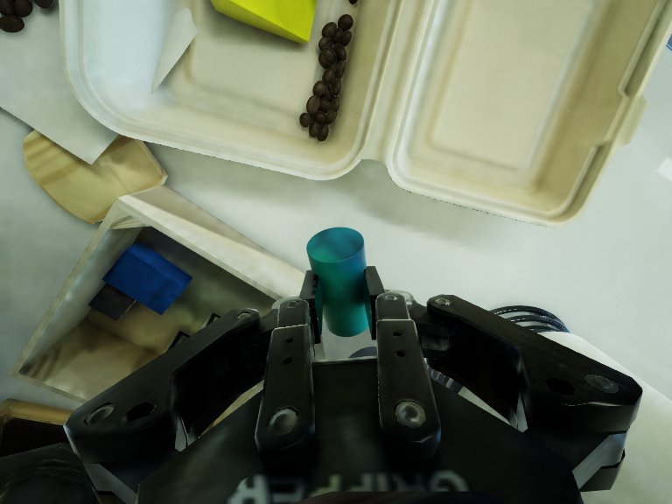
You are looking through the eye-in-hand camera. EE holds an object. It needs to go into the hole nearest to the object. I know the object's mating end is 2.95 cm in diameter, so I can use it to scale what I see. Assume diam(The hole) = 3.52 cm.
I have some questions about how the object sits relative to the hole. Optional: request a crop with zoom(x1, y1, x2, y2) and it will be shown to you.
zoom(220, 230, 420, 430)
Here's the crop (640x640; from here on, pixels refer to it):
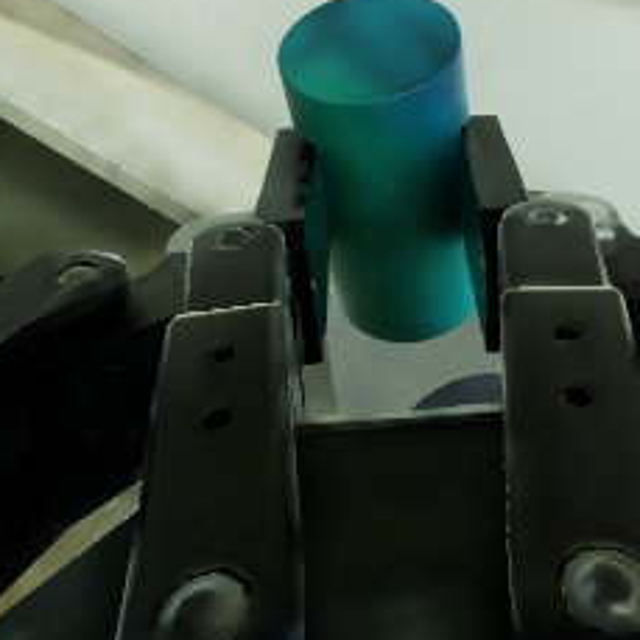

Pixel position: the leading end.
[409, 280]

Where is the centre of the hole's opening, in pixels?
[464, 438]

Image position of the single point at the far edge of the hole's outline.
[438, 387]

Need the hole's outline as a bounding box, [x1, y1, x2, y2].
[386, 373, 546, 513]

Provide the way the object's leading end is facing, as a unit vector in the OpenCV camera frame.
[0.14, 0.78, 0.62]

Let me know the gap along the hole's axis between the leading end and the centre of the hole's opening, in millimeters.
36.5 mm

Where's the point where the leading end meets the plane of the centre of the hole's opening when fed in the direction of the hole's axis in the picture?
[478, 414]

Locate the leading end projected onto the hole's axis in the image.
[392, 303]

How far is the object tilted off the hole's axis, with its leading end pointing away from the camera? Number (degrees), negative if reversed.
20

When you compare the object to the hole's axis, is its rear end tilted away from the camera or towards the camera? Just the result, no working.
Towards

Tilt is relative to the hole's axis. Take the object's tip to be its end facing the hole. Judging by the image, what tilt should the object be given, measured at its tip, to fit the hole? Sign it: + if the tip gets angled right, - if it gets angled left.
11°

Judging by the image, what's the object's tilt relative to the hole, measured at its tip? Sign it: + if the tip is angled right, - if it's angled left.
-11°

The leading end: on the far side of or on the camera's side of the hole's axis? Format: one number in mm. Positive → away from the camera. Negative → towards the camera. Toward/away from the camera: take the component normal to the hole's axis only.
4.0

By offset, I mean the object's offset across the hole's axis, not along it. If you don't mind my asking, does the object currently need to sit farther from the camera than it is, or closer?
closer

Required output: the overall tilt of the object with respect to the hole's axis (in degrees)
22°
